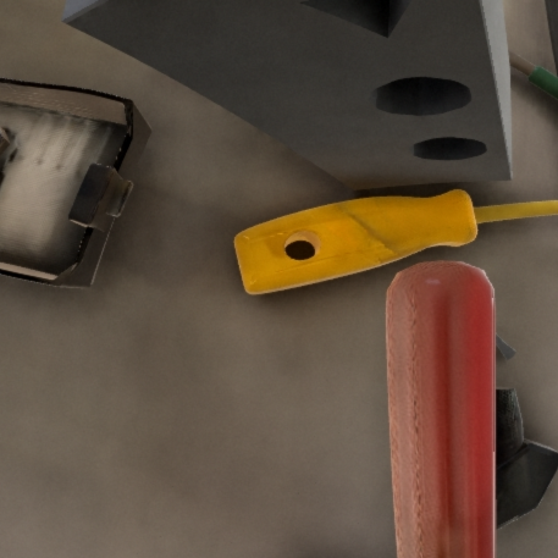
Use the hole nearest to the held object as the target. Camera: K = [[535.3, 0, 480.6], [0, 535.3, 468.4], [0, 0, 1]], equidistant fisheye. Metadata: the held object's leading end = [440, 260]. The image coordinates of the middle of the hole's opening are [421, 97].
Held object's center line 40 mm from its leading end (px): [445, 494]
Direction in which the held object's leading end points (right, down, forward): [-0.01, -0.96, -0.28]
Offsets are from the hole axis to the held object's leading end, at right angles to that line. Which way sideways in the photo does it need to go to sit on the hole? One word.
left
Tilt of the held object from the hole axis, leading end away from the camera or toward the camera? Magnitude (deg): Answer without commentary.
0°
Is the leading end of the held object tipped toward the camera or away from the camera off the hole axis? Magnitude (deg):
0°
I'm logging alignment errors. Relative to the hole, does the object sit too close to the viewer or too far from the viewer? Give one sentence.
It sits too close to the viewer.
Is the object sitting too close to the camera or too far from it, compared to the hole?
Too close
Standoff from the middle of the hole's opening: 34 mm
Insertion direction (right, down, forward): [-0.01, -0.96, -0.27]
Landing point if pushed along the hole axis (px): [440, 74]
